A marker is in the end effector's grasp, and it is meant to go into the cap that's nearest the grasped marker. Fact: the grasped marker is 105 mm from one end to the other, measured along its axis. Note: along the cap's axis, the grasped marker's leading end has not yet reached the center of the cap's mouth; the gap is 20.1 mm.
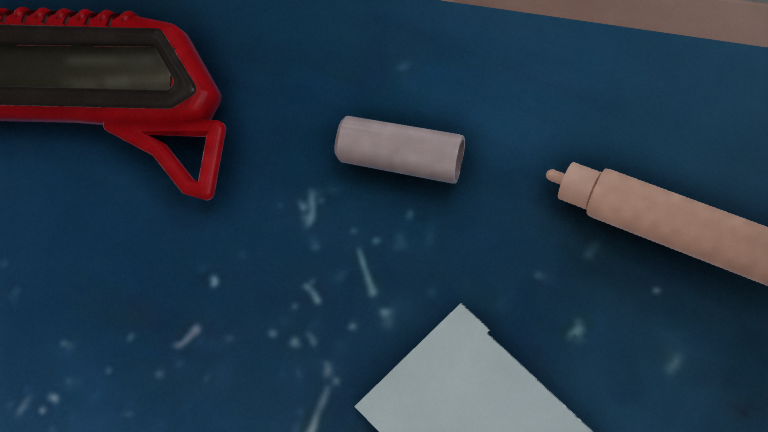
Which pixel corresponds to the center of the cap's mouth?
(459, 159)
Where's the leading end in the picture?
(546, 173)
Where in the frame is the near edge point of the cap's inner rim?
(456, 159)
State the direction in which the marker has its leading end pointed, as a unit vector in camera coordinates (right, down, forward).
[-0.85, -0.37, 0.37]
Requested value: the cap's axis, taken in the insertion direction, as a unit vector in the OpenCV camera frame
[-0.96, -0.19, 0.21]
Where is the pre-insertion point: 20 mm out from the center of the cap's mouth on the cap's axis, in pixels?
(545, 175)
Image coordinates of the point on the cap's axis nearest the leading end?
(545, 175)
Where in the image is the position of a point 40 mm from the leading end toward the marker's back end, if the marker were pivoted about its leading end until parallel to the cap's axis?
(729, 205)
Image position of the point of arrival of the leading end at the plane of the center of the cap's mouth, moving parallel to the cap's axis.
(461, 157)
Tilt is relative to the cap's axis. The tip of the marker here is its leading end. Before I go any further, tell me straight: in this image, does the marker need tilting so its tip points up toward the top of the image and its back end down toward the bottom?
No
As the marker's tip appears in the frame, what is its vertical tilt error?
Tip tilted up
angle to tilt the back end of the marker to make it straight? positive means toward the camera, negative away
-11°
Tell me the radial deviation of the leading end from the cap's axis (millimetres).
2.1 mm
